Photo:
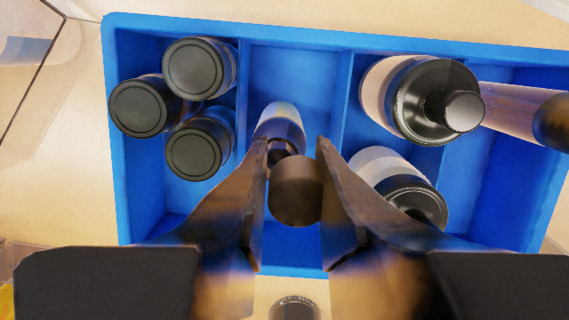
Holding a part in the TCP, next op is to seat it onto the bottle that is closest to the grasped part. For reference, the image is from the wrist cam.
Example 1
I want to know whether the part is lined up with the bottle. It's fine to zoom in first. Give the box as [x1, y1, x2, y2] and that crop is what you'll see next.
[240, 110, 360, 230]
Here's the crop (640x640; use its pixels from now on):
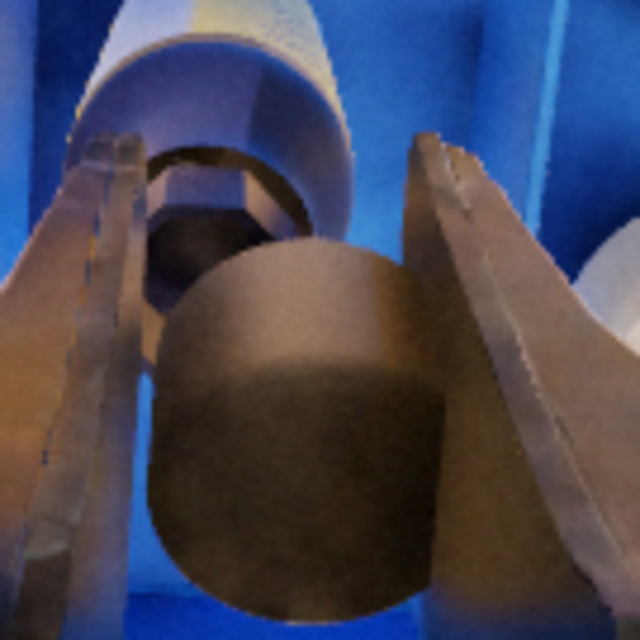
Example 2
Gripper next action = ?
Tilt the part's back end 13 degrees to the near side, pivoting on its leading end. Shift the part 10 mm left and 1 mm to the far side. Then guide it straight on.
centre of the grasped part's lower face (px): (307, 369)
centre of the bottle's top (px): (200, 299)
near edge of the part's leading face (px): (307, 236)
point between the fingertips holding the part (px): (310, 129)
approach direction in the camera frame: [0.00, -0.30, 0.95]
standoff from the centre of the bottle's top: 24 mm
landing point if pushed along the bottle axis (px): (298, 286)
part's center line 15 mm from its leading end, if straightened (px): (314, 436)
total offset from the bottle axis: 10 mm
